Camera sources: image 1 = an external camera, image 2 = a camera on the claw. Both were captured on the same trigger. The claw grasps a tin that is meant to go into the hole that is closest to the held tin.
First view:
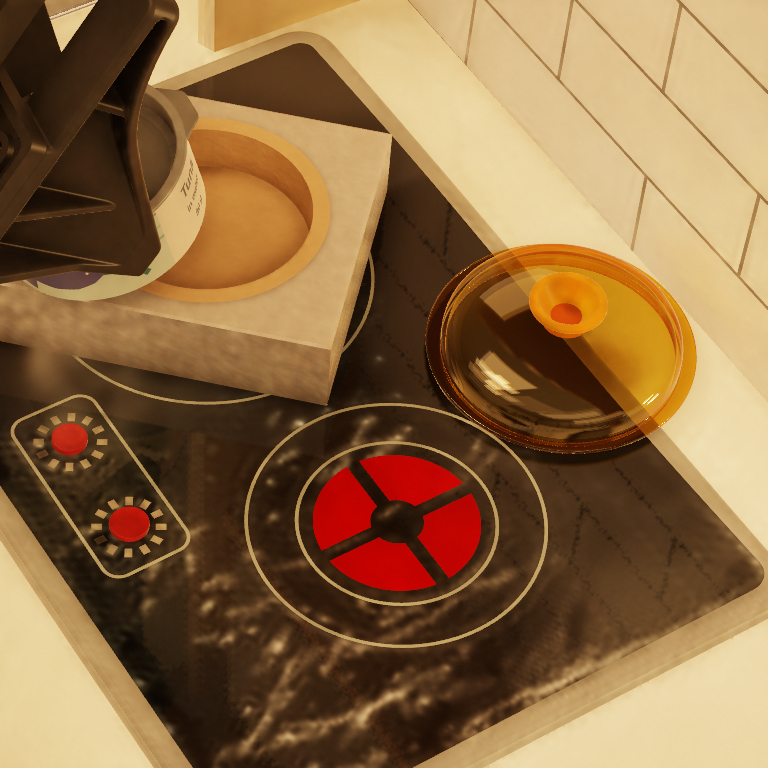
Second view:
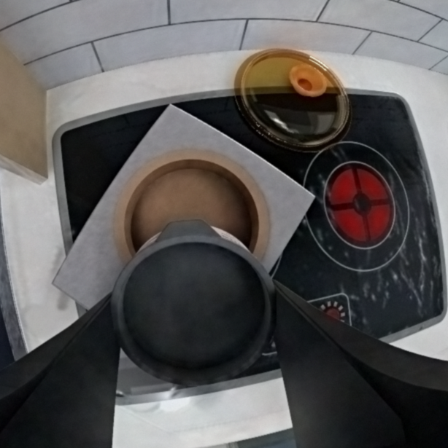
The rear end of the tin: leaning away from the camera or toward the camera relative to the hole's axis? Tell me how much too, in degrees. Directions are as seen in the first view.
Toward, 4 degrees
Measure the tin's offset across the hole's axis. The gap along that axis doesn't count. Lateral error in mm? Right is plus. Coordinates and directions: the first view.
-31.4 mm
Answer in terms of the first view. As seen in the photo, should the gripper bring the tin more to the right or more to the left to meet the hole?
It should bring it more to the right.
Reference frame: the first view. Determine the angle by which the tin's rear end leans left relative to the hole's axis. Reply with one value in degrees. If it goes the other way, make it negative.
+14
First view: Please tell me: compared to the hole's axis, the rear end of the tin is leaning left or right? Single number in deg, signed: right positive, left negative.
-14
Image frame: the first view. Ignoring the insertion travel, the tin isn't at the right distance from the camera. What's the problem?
It's too close to the camera.
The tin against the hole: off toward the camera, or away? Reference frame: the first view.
toward the camera
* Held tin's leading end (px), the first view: x=103, y=215
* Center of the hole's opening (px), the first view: x=204, y=207
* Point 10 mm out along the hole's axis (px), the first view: x=204, y=185
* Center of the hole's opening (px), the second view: x=191, y=223
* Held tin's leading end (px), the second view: x=193, y=292
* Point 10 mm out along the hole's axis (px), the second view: x=191, y=221
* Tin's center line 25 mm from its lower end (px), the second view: x=194, y=315
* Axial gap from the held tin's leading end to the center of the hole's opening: 8.6 mm
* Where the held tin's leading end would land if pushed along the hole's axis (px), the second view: x=193, y=290
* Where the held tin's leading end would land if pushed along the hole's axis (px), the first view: x=103, y=234
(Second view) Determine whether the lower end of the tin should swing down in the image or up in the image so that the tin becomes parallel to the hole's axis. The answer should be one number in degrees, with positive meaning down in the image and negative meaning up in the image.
+14
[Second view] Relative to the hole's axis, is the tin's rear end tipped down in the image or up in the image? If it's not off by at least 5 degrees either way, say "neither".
Down
